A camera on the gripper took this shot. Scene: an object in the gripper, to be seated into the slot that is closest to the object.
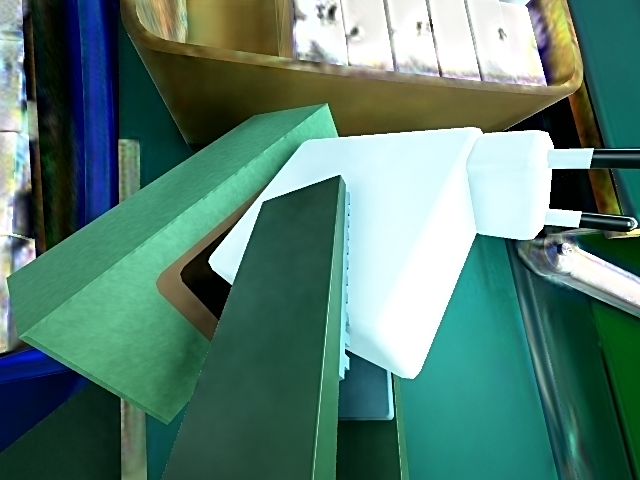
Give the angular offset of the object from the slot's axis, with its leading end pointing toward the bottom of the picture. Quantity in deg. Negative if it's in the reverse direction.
1

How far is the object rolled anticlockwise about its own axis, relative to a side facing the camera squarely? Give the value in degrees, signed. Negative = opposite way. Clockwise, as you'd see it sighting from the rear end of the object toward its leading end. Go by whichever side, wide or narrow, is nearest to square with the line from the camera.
-34

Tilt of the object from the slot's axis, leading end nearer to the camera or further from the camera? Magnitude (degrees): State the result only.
0°

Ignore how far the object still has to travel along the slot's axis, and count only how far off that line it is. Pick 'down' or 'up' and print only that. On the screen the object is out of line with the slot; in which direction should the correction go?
down

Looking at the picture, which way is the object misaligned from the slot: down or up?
Up

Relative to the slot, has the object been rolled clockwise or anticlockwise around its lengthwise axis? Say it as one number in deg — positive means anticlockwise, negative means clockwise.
10

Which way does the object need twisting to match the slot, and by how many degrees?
Clockwise, 10°

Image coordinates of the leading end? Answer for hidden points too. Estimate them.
[278, 218]

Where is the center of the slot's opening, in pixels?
[268, 241]

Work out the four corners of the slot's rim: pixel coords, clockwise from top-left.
[175, 274], [304, 162], [329, 221], [228, 331]

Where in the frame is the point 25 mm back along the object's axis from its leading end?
[329, 227]

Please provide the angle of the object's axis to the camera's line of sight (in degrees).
40

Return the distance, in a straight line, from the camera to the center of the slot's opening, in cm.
11.5 cm

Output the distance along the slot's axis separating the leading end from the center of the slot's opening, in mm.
2.8

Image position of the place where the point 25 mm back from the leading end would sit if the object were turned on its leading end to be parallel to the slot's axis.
[329, 228]
